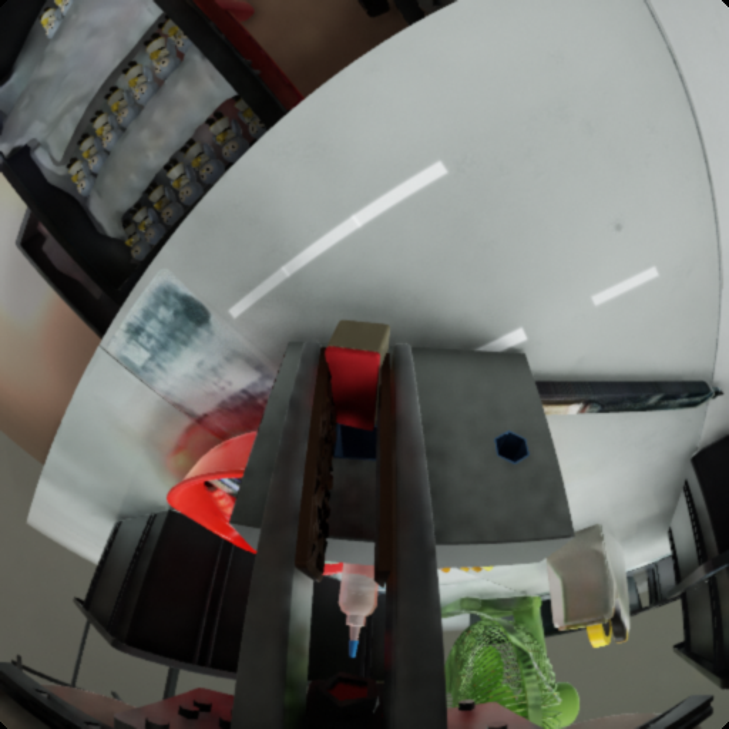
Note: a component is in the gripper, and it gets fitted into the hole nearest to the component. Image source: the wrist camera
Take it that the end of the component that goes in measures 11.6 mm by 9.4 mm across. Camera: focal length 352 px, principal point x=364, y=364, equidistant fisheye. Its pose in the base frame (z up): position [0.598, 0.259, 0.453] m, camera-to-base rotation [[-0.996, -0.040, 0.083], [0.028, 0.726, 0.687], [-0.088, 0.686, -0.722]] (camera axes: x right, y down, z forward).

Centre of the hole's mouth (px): x=359, y=441
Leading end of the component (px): x=358, y=414
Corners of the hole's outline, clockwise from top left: x=339, y=424, x=382, y=427, x=380, y=459, x=334, y=455
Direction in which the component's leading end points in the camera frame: [0.01, 0.61, 0.80]

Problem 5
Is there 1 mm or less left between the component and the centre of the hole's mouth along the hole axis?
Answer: No
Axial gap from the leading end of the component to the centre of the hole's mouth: 9 mm
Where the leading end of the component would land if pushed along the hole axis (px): x=359, y=432

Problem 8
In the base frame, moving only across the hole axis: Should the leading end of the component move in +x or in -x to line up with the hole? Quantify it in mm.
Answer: 0 mm

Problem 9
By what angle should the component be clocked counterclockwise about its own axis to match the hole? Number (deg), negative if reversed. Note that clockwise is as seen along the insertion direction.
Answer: +12

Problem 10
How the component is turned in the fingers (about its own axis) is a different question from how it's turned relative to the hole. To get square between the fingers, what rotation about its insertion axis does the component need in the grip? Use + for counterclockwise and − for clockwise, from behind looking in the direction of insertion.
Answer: 15°

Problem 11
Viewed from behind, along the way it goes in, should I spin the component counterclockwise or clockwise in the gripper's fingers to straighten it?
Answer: counterclockwise

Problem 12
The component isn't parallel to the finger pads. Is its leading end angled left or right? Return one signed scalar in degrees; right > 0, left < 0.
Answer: +1

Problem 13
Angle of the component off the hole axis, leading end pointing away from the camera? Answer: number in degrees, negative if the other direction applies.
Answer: +9

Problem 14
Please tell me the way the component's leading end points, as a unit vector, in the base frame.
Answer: [0.04, 0.99, -0.16]

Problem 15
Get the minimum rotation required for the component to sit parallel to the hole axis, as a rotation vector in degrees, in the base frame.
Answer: [9, 0, 1]

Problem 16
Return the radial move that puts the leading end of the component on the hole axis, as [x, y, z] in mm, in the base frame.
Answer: [-0.2, 0.0, 3.4]

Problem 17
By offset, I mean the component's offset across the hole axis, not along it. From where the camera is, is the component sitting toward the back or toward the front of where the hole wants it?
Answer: back

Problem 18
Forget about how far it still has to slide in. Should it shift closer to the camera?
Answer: Yes
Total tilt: 9 deg
